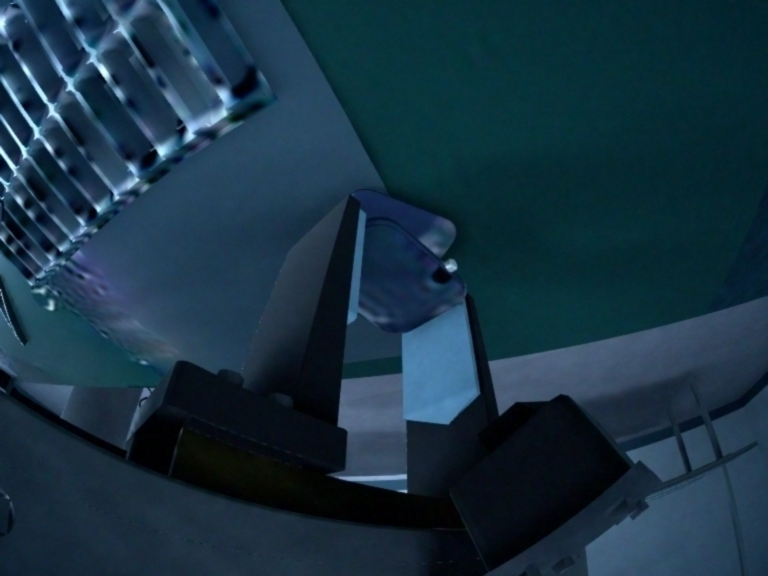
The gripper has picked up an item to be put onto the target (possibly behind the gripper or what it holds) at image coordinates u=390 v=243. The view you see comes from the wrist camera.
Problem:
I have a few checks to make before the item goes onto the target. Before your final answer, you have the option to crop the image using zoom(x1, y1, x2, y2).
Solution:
zoom(180, 60, 520, 400)
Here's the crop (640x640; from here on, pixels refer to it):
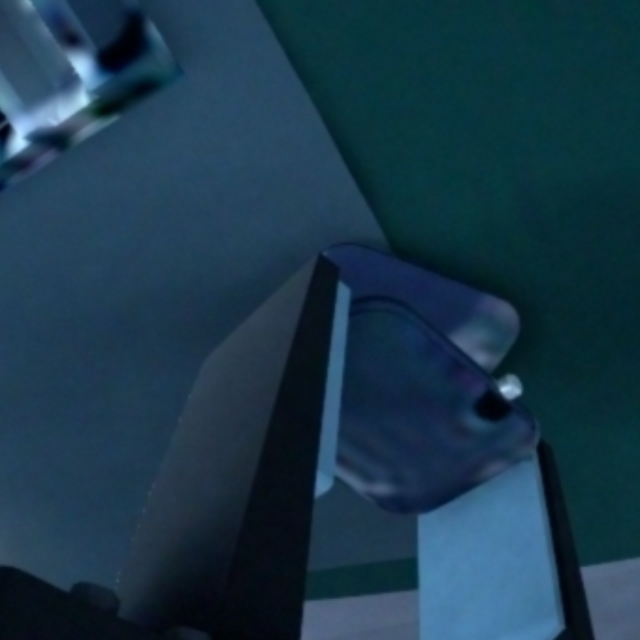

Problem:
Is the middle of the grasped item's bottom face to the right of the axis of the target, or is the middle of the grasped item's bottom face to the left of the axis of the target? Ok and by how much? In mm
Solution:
0.9 mm right

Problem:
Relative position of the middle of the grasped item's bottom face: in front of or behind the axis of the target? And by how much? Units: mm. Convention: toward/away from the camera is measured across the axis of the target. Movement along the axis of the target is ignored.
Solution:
9.7 mm in front

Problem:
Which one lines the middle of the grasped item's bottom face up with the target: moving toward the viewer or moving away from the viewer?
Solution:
away
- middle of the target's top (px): (396, 344)
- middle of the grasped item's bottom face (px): (401, 403)
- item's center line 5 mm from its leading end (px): (401, 423)
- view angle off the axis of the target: 39 deg
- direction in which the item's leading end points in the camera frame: [0.02, -0.72, 0.69]
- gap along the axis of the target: 28.0 mm
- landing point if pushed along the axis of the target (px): (399, 307)
